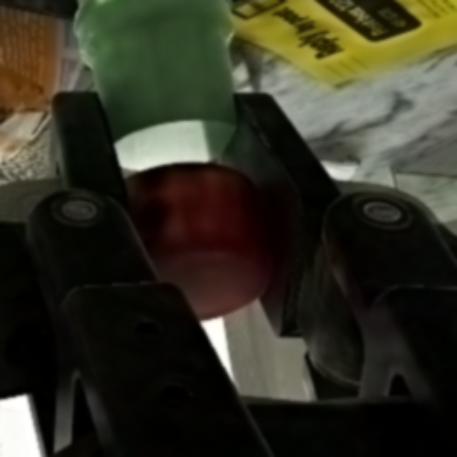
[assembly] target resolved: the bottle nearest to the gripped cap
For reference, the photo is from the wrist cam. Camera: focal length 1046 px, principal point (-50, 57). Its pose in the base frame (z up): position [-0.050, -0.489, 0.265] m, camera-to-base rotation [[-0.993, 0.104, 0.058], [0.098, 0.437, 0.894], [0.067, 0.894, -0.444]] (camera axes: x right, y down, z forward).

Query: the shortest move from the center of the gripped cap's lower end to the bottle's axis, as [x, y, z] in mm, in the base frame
[-2.7, 8.5, 0.0]

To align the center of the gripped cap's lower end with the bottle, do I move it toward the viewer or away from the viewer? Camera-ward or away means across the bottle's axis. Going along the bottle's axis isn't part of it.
away

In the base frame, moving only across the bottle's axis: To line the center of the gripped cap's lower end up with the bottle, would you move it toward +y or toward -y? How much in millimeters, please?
+y, 8.5 mm

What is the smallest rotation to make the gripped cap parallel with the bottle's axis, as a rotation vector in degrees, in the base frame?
[-15, -2, 0]

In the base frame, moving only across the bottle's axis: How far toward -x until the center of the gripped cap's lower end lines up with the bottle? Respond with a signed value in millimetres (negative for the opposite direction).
2.7

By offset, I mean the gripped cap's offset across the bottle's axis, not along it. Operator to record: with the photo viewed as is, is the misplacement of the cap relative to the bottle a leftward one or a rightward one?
Leftward

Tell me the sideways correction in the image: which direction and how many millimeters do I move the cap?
Right, 1.4 mm

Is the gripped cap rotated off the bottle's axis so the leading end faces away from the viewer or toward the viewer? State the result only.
away

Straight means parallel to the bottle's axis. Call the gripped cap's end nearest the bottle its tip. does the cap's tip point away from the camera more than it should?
yes
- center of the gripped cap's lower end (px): (175, 207)
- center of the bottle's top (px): (174, 147)
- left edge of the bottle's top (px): (106, 157)
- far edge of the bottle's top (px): (178, 169)
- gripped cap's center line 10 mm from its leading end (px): (186, 267)
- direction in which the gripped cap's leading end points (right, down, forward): [-0.01, -0.76, 0.65]
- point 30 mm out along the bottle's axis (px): (207, 337)
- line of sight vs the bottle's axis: 70°
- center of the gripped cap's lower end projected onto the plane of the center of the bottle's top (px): (162, 128)
